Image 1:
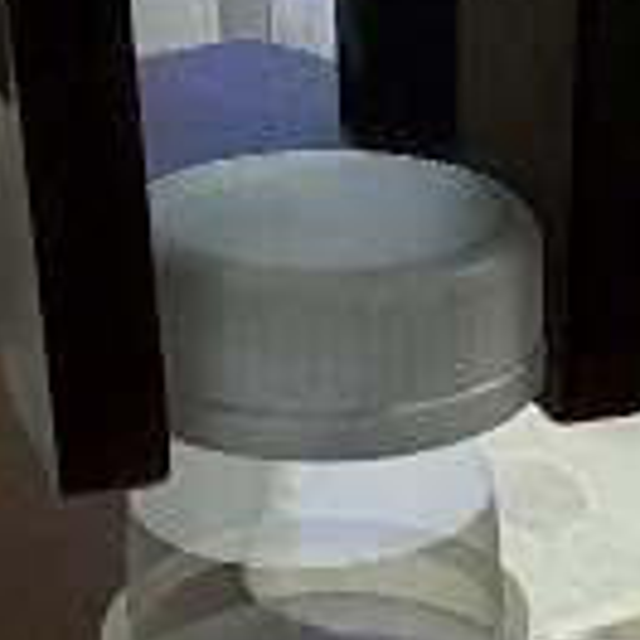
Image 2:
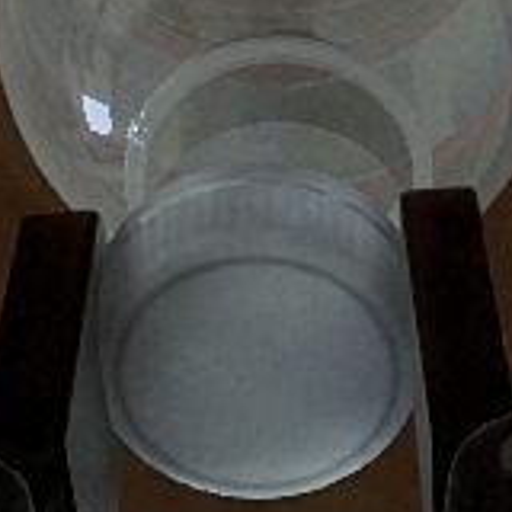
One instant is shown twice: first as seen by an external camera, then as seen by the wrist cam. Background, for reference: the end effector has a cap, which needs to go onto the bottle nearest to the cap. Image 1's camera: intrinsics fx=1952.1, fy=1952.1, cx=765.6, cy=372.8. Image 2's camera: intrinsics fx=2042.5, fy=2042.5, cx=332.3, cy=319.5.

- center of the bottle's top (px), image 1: (315, 479)
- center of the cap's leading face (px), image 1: (332, 371)
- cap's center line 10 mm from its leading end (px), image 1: (329, 233)
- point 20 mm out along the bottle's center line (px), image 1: (306, 203)
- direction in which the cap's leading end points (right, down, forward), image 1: [-0.07, 0.91, 0.40]
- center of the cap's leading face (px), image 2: (258, 300)
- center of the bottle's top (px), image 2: (278, 240)
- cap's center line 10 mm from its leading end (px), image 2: (257, 365)
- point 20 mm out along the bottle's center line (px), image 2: (278, 366)
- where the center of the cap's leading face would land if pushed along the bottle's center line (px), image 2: (259, 258)
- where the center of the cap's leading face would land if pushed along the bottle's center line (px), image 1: (335, 464)
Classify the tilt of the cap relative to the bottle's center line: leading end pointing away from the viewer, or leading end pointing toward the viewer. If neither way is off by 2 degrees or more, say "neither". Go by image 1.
neither
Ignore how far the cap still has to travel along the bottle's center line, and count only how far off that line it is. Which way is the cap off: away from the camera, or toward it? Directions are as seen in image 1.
away
